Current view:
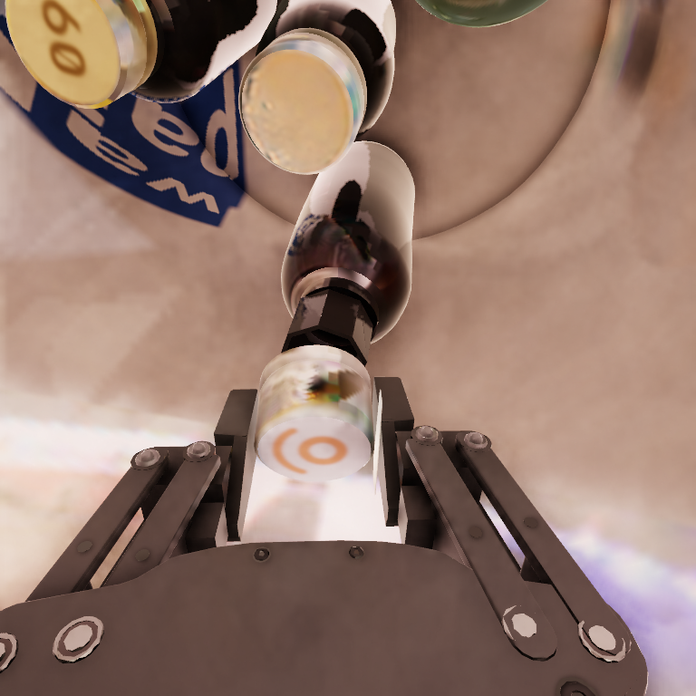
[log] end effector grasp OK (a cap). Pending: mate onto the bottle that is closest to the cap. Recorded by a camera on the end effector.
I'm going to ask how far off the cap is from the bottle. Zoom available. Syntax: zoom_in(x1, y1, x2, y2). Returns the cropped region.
zoom_in(200, 270, 420, 490)
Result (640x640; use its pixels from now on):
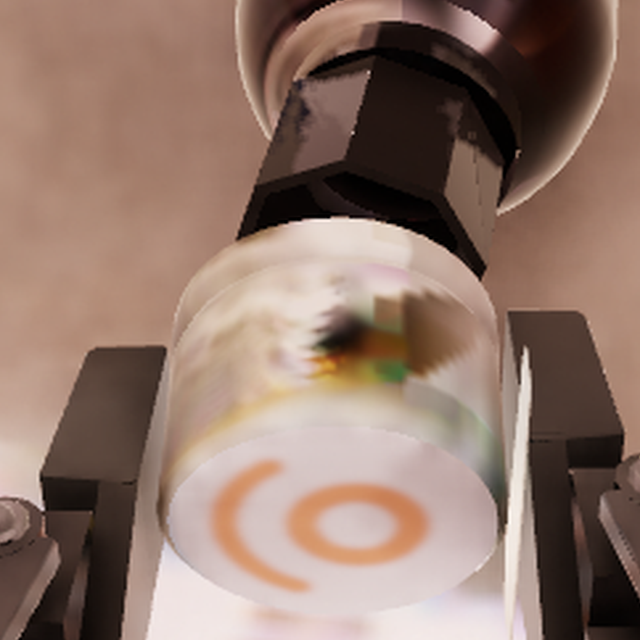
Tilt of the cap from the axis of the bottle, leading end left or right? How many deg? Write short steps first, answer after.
Leading end at (338, 340)
20 mm back along its center line: (334, 516)
If it were straight, that would be at (293, 510)
The difference has a component of 40.5 px right
At about 11.84 px/mm, that's 40.5 / 11.84 = 3.4 mm
Its tail end leans asin(3.4 / 20) = 10° that way, so its leading end points left
Final answer: left, 10°
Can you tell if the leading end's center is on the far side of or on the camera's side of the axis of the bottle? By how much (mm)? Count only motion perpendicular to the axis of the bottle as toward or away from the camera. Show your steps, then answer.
Leading end at (338, 340), bottle at (356, 260)
Gap along the axis ≈ 11.4 mm
Pushed straight on, it lands at (359, 258)
Its miss has a component of 2.4 px towards the camera
Scale that way ≈ 7.0 px/mm
Offset = 2.4 / 7.0 = 0.3 mm
Final answer: camera's side, 0.3 mm
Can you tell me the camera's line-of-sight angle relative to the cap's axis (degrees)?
48°
